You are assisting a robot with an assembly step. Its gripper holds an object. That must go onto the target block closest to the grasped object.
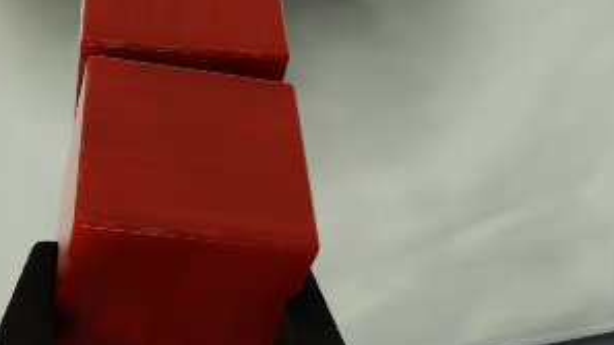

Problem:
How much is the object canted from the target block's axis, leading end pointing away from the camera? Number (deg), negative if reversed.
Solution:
2.7

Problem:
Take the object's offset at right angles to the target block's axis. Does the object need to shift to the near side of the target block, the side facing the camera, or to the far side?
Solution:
near

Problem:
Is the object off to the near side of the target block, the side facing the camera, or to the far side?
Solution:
far

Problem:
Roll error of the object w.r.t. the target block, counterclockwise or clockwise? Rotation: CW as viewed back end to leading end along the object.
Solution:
clockwise

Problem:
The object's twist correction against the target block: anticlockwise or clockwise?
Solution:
The twist correction is anticlockwise.

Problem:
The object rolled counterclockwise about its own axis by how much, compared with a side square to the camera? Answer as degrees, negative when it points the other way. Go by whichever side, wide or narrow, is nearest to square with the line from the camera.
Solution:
-12.2

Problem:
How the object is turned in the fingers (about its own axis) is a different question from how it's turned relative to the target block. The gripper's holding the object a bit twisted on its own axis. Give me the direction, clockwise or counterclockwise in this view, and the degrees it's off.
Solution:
Clockwise, 9.9°

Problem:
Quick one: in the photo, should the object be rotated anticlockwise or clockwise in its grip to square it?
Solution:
It should be rotated anticlockwise in its grip.
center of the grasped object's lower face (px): (173, 138)
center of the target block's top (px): (174, 119)
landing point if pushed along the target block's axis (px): (172, 126)
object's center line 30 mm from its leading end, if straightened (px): (177, 307)
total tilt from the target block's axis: 2.8°
